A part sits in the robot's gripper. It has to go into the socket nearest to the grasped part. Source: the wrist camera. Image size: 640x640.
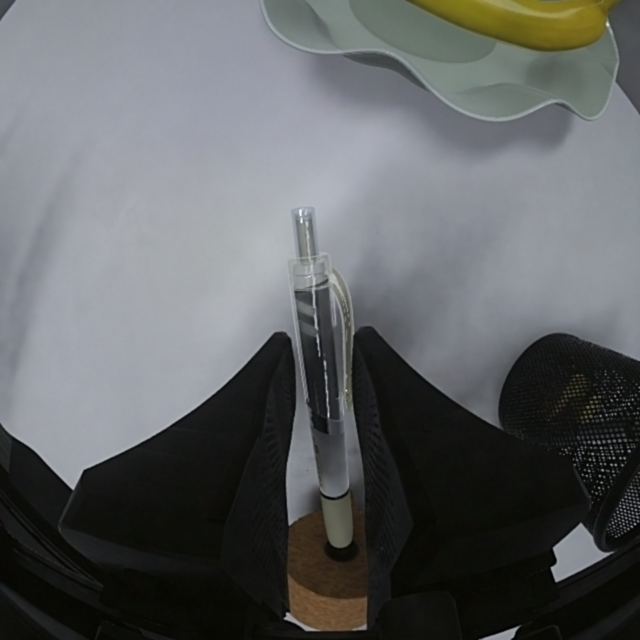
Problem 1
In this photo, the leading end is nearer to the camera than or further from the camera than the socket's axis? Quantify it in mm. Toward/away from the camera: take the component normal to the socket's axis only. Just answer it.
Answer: Nearer, 3 mm
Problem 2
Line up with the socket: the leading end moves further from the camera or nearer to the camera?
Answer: Further
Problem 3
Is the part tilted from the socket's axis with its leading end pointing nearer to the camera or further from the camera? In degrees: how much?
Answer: Further, 11°
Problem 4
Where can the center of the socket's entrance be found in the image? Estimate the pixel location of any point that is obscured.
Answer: x=341, y=549
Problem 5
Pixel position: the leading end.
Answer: x=342, y=552
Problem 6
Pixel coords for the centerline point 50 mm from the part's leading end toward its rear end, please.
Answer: x=335, y=494
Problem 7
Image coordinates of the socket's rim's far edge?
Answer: x=344, y=538
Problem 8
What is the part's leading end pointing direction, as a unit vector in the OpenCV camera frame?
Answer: [0.10, 0.94, 0.34]
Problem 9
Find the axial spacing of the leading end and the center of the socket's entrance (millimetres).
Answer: 1 mm
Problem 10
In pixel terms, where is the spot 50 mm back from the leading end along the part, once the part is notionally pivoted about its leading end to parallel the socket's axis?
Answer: x=356, y=480
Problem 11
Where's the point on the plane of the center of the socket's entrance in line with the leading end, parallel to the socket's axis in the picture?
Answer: x=341, y=553
